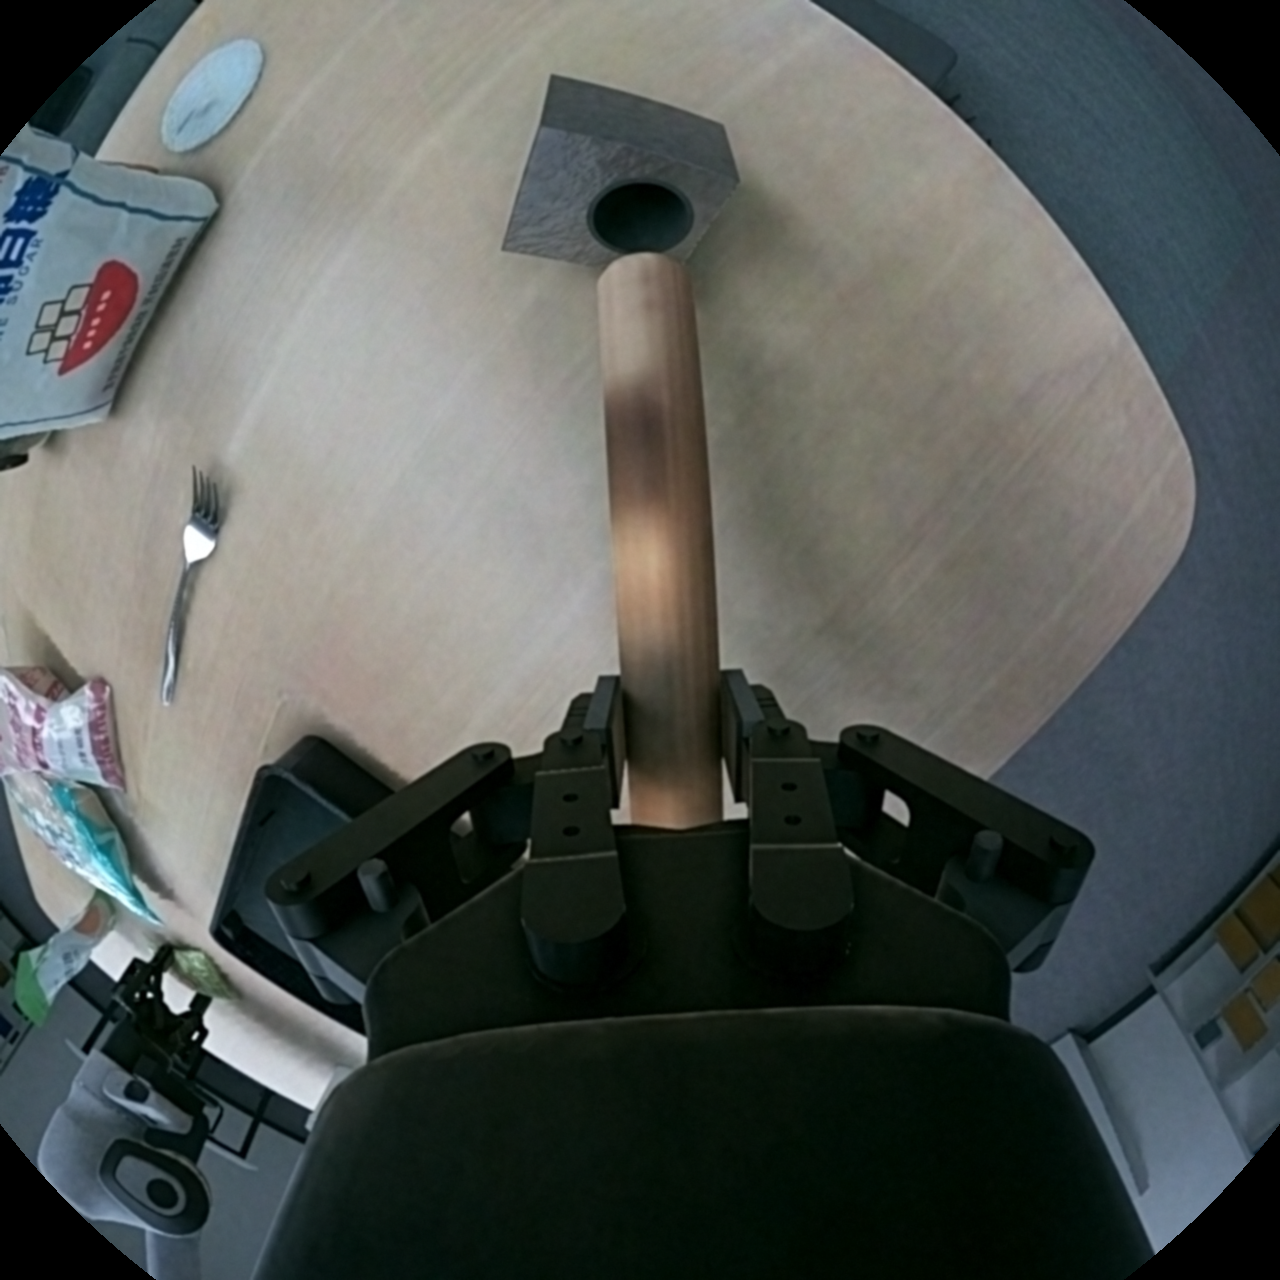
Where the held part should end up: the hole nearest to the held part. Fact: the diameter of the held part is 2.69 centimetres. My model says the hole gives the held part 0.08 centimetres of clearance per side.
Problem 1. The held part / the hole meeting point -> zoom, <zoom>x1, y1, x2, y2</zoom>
<zoom>370, 50, 870, 550</zoom>
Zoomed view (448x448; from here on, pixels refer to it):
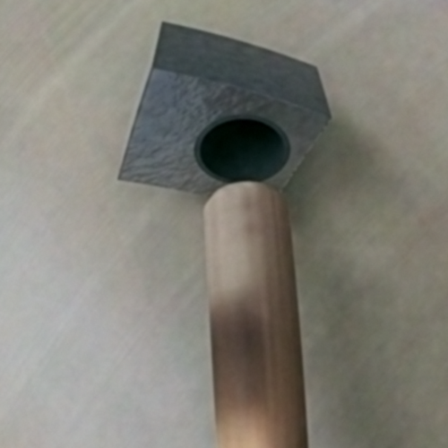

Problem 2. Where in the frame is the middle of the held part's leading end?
[245, 199]

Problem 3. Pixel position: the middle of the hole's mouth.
[242, 151]

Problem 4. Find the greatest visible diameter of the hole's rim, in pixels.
85 px

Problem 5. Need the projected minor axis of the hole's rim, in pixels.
62 px

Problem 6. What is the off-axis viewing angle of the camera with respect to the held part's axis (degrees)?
59.5°

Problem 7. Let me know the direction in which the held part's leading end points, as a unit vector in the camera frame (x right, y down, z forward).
[-0.06, -0.99, -0.13]

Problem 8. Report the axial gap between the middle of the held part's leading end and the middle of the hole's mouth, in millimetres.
20.6 mm

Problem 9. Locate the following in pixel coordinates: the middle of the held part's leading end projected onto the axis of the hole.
[244, 188]

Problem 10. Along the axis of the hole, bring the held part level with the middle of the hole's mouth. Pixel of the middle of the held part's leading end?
[243, 161]

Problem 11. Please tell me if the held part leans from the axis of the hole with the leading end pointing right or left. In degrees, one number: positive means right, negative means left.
-1.2

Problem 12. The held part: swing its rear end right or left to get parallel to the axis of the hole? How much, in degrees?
left, 1.2°

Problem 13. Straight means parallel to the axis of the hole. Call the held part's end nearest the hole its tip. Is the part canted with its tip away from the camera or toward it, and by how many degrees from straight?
Tip toward the camera, 16.9°

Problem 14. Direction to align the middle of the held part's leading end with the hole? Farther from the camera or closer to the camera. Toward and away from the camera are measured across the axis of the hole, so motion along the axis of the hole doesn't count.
closer

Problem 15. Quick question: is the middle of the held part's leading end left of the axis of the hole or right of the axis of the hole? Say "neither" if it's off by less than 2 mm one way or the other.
neither

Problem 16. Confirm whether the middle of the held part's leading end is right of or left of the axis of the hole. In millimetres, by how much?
right, 0.3 mm
